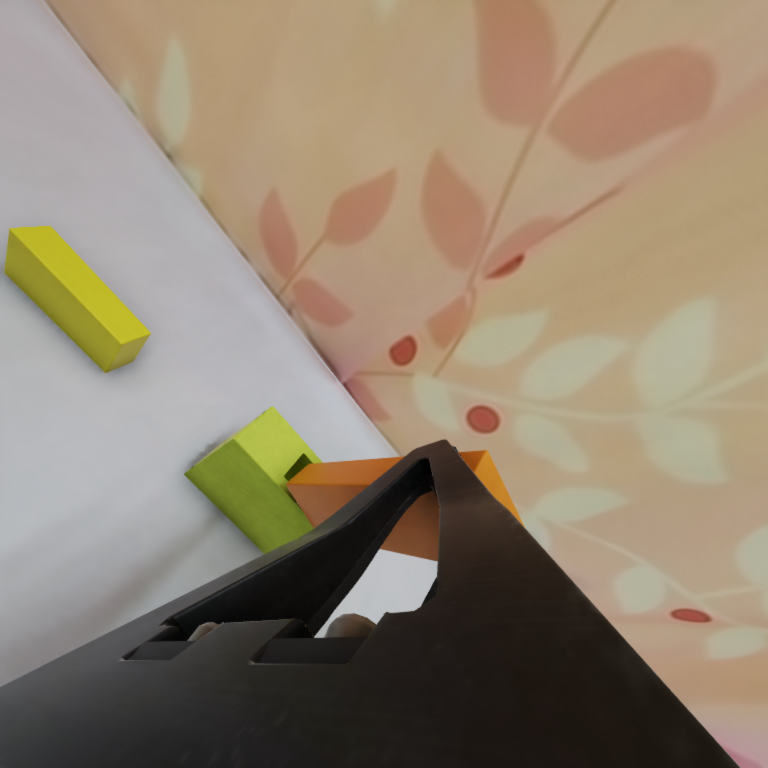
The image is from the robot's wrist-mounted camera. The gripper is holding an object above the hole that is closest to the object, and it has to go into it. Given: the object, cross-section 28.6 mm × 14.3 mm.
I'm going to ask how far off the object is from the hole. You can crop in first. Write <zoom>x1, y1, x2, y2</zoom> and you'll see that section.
<zoom>220, 360, 500, 640</zoom>
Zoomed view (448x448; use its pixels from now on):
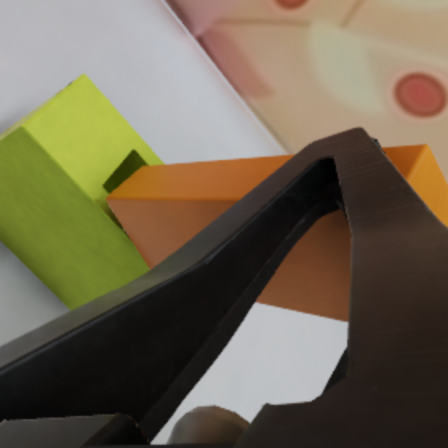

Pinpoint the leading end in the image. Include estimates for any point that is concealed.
[149, 222]

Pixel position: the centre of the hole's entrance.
[152, 203]

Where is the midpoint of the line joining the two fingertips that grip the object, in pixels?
[381, 226]

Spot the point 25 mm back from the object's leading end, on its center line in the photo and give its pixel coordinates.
[204, 226]

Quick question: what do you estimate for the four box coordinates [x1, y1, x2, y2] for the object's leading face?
[103, 165, 191, 282]

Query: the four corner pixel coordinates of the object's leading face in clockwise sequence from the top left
[103, 198], [142, 165], [191, 244], [157, 282]

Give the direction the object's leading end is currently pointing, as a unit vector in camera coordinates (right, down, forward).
[-0.69, 0.22, 0.69]

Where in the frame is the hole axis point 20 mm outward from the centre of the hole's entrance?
[196, 185]

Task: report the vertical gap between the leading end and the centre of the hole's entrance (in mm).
4.9

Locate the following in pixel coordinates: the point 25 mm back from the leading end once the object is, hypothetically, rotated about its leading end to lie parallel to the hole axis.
[209, 200]

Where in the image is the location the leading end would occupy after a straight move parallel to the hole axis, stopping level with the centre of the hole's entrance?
[139, 226]

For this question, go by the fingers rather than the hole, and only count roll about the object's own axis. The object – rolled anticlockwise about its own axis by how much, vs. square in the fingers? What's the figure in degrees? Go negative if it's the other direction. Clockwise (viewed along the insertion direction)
0

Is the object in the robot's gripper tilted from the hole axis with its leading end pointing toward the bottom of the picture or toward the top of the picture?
Up

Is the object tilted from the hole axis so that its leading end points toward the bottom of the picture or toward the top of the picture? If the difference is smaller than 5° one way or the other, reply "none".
Up

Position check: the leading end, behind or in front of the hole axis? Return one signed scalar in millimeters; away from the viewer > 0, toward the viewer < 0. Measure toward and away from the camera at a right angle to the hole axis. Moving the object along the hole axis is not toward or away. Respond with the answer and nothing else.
-6.7

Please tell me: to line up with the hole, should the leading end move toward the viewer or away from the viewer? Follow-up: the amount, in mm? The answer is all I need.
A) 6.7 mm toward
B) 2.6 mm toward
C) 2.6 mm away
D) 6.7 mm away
D

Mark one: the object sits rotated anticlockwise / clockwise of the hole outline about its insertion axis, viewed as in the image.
clockwise

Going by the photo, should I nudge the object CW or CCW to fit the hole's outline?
Nudge it 7° CCW.

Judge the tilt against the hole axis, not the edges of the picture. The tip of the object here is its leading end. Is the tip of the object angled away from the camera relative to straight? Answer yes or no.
yes

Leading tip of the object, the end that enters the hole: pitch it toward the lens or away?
Toward the lens

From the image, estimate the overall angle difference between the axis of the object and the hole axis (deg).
15
